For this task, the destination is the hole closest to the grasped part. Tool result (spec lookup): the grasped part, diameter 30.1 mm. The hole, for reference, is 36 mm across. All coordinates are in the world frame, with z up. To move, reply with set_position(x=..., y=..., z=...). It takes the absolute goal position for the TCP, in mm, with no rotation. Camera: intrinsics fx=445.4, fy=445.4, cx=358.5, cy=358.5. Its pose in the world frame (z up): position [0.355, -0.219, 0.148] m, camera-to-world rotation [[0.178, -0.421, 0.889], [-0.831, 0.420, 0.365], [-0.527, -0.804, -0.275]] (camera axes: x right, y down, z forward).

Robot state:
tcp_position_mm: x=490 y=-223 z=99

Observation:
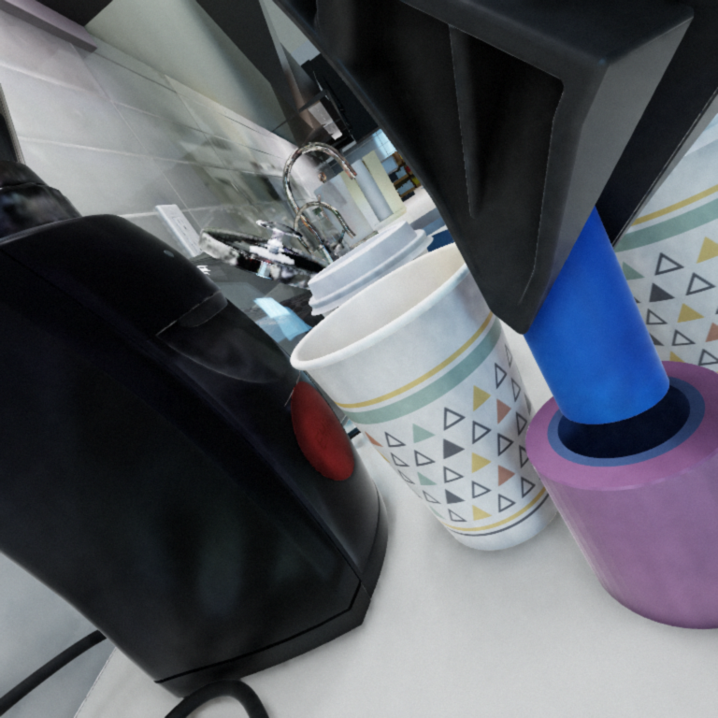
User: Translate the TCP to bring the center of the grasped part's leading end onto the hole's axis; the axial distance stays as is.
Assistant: set_position(x=489, y=-222, z=99)

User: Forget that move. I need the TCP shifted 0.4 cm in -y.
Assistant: set_position(x=490, y=-227, z=99)
